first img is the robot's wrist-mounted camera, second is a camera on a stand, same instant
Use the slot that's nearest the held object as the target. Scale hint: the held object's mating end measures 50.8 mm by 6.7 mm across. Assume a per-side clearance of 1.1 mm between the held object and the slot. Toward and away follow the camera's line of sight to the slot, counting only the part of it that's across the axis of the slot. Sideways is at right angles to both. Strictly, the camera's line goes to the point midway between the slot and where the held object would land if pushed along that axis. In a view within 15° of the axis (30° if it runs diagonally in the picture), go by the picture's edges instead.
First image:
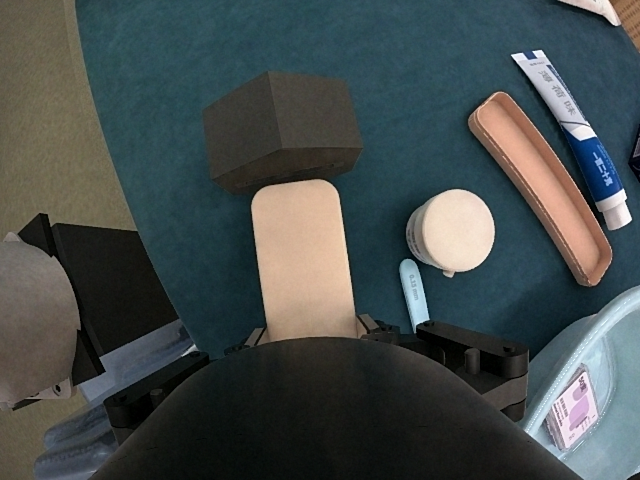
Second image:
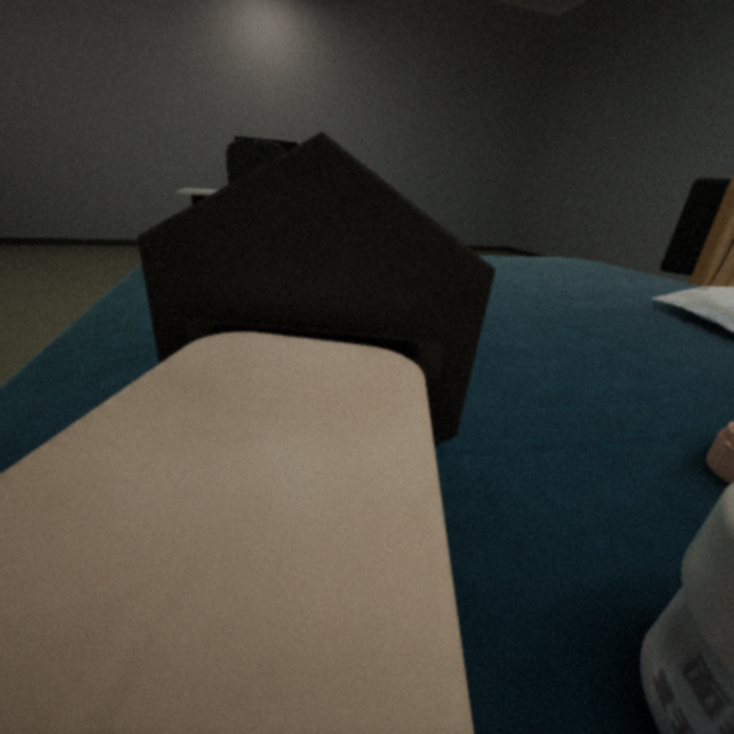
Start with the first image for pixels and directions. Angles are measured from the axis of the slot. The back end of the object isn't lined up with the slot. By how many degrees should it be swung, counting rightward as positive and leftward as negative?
+4°
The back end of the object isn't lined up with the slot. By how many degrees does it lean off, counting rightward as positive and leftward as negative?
-4°
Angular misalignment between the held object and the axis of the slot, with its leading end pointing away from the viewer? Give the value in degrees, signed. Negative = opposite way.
1
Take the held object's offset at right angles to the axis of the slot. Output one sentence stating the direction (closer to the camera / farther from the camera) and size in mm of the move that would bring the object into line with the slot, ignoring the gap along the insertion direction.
Move it 2.3 mm farther from the camera.
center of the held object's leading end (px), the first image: (292, 182)
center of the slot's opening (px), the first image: (289, 174)
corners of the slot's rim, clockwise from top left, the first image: (244, 182), (334, 163), (333, 167), (247, 185)
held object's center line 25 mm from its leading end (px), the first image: (298, 225)
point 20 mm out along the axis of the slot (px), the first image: (296, 207)
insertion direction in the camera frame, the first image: [-0.21, -0.98, 0.03]
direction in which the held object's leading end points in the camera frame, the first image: [-0.14, -0.99, 0.05]
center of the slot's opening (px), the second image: (315, 348)
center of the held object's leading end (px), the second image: (315, 349)
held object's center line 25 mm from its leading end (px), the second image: (285, 402)
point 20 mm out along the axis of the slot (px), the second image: (302, 387)
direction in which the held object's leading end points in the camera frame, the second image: [0.08, -0.41, 0.91]
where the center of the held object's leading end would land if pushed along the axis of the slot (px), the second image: (318, 340)
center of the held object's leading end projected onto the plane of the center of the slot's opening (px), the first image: (290, 173)
